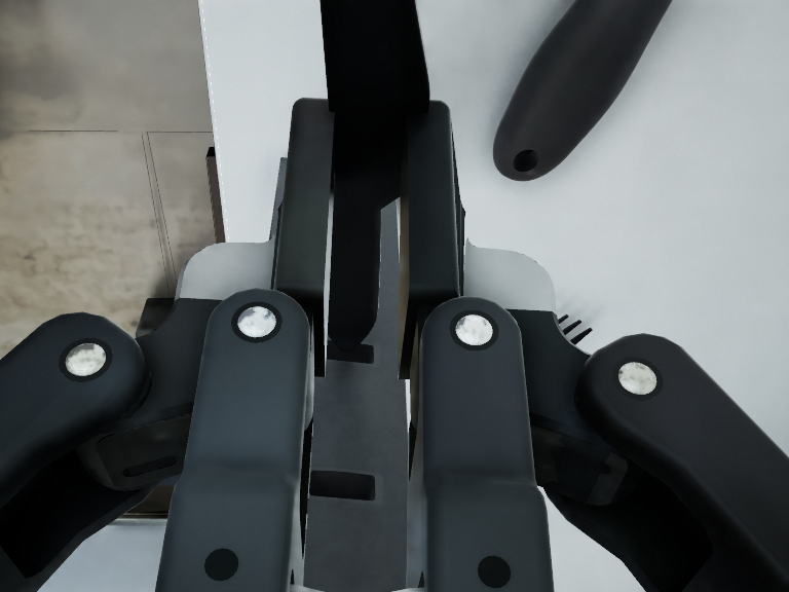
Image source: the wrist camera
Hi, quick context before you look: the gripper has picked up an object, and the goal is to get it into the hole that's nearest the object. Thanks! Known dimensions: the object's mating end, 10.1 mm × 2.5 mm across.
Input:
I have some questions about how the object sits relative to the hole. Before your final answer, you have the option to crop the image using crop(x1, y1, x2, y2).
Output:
crop(220, 180, 430, 390)
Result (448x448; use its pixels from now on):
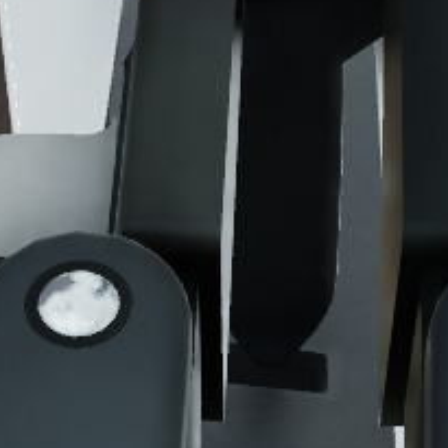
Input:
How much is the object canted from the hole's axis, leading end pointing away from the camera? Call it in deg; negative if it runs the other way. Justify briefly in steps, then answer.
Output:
If it were straight, the object would be seen about 48° from end-on
It's seen about 17° from end-on
Its tail end leans 48 - 17 = 31° toward the camera, so its leading end points away from the camera
Answer: 31
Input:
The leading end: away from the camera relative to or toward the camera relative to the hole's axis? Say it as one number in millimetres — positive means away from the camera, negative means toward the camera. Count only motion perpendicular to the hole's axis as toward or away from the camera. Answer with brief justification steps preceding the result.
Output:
Leading end at (268, 358), hole at (268, 366)
Gap along the axis ≈ 1.7 mm
Pushed straight in, it lands at (266, 367)
Its miss has a component of 1.6 px toward the camera
Scale that way ≈ 5.3 px/mm
Offset = 1.6 / 5.3 = 0.3 mm
Answer: -0.3
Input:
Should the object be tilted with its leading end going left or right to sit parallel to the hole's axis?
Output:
Left
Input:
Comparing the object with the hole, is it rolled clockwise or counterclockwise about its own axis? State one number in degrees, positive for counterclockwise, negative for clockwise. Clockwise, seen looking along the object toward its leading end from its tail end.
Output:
3
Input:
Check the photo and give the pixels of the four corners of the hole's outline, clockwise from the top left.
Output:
(209, 339), (327, 352), (327, 393), (207, 381)
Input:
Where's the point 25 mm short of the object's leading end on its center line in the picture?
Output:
(272, 294)
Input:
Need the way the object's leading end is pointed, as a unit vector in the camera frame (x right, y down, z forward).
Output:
[-0.07, 0.34, 0.94]
